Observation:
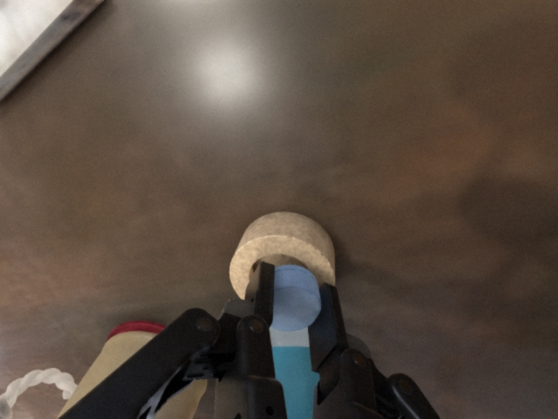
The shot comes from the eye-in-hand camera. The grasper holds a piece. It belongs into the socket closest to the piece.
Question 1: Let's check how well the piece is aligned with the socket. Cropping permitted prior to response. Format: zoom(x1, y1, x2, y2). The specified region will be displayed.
zoom(210, 190, 370, 350)
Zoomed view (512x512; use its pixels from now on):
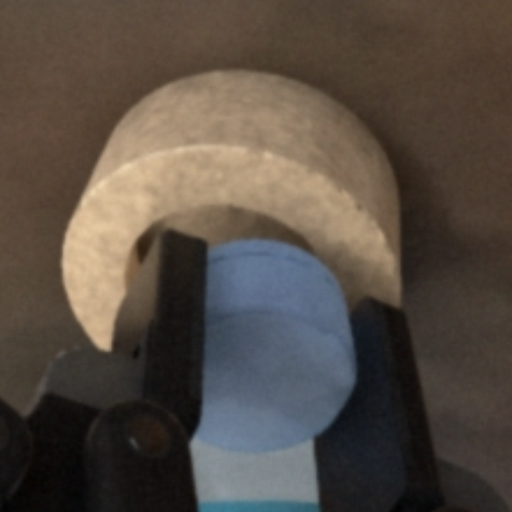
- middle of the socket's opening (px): (227, 291)
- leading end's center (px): (251, 314)
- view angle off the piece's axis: 40°
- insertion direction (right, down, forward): [0.15, -0.46, 0.87]
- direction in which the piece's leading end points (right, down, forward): [-0.02, -0.43, 0.90]
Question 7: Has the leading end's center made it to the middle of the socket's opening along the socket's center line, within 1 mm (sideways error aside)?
no
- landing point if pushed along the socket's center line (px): (256, 285)
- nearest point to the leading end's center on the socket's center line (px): (220, 320)
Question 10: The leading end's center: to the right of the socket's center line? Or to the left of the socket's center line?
right
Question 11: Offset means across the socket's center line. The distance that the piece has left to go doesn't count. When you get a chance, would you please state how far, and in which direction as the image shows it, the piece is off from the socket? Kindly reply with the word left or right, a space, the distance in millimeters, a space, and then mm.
right 5 mm
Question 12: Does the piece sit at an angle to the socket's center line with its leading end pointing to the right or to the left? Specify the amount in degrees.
9° left
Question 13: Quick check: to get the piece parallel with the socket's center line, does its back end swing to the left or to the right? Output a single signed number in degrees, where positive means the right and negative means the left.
-9
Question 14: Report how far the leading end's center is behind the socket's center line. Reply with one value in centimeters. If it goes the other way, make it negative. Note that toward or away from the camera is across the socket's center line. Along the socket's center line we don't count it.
-0.3
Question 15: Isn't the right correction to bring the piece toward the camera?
No
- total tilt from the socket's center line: 10°
